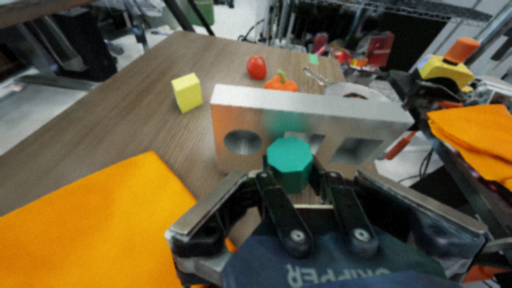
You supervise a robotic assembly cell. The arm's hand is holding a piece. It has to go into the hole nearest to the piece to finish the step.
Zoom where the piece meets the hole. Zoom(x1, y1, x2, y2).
zoom(210, 70, 350, 210)
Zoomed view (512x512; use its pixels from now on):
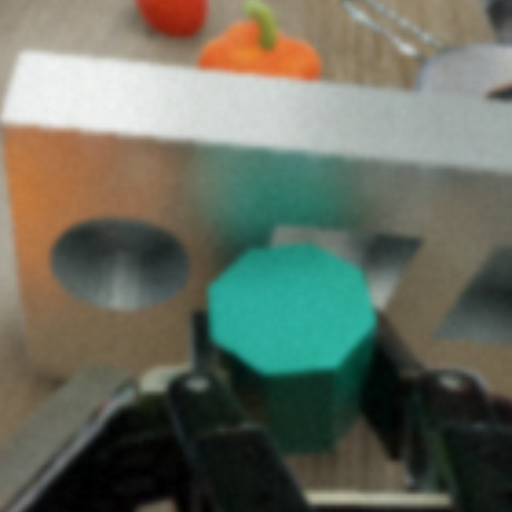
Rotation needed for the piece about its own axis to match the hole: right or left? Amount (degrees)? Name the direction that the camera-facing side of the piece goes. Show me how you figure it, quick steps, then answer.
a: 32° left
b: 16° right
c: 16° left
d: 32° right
Across its leading end, its midline runs from (248, 299) to (316, 292)
Matched to the hole, that would run from (249, 293) to (315, 298)
So it's rolled about 16° left
Answer: b
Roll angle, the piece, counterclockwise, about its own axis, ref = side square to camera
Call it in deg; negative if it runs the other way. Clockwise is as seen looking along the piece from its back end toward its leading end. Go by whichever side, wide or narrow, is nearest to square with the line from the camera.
-3
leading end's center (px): (282, 295)
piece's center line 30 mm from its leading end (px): (296, 392)
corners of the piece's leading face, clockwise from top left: (242, 249), (316, 240), (316, 335), (254, 341)
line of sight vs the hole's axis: 51°
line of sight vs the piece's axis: 52°
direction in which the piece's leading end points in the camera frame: [0.00, -0.75, 0.66]
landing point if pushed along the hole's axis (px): (281, 289)
